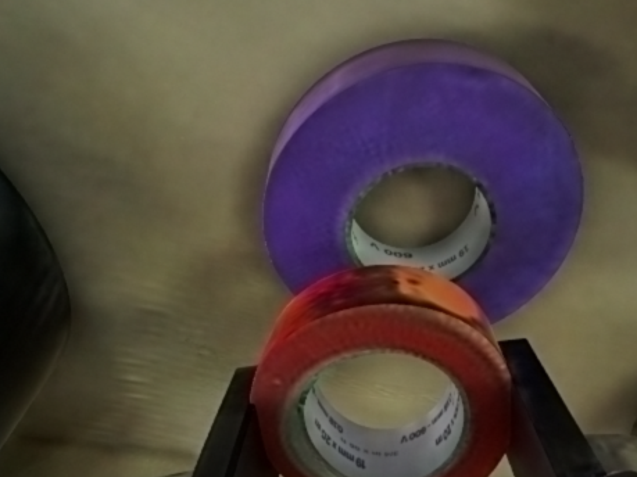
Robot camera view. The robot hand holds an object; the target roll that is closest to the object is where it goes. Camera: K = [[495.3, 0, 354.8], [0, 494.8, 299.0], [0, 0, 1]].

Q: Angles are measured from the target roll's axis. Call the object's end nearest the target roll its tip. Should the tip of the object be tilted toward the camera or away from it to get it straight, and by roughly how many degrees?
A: Toward the camera, 13°
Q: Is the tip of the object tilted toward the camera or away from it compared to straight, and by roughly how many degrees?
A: Away from the camera, 13°
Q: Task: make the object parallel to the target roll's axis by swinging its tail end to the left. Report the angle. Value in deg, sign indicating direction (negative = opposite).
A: 1
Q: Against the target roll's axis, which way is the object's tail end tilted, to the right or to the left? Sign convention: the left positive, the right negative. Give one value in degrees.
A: -1
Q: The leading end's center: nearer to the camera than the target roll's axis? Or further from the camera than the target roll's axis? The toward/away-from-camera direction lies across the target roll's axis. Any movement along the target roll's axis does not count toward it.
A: Further
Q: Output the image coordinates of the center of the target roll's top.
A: [422, 233]
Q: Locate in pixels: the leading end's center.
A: [382, 372]
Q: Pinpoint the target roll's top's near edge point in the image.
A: [410, 64]
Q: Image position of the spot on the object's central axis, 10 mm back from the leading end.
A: [383, 401]
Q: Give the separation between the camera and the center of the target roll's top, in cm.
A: 11.7 cm
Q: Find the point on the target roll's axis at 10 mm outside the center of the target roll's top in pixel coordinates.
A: [426, 259]
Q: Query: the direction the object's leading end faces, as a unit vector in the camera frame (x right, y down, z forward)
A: [0.02, -0.45, 0.89]
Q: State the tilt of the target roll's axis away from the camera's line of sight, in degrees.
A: 33
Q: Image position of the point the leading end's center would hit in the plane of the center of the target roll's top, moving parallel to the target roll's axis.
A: [378, 300]
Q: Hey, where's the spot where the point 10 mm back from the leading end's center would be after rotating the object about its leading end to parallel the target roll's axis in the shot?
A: [384, 409]
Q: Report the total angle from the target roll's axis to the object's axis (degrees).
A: 13
